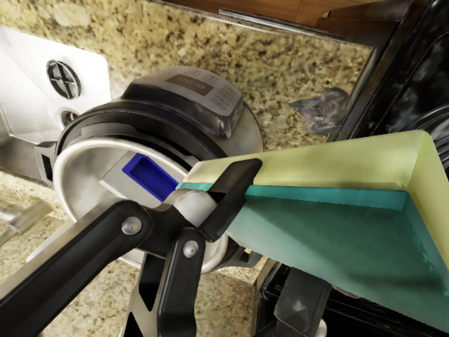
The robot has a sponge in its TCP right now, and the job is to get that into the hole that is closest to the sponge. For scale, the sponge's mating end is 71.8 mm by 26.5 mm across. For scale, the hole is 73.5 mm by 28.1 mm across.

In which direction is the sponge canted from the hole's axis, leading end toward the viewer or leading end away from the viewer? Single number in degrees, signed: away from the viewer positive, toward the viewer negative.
2
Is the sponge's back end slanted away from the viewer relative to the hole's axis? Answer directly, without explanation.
no
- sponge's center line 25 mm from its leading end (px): (239, 209)
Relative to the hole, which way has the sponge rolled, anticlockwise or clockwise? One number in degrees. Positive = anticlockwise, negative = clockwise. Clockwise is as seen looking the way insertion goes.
-1
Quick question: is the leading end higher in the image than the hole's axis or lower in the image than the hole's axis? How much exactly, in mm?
23.0 mm lower
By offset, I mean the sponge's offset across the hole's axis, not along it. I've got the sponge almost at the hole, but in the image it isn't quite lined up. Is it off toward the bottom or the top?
bottom
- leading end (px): (219, 205)
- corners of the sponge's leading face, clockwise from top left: (197, 160), (255, 218), (239, 245), (174, 188)
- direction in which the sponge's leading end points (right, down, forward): [-0.54, 0.02, 0.84]
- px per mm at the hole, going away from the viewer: 0.8
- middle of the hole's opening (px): (159, 182)
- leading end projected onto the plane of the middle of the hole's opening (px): (158, 200)
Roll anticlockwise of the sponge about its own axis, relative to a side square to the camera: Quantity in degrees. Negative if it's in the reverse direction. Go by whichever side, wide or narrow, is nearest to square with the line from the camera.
-26
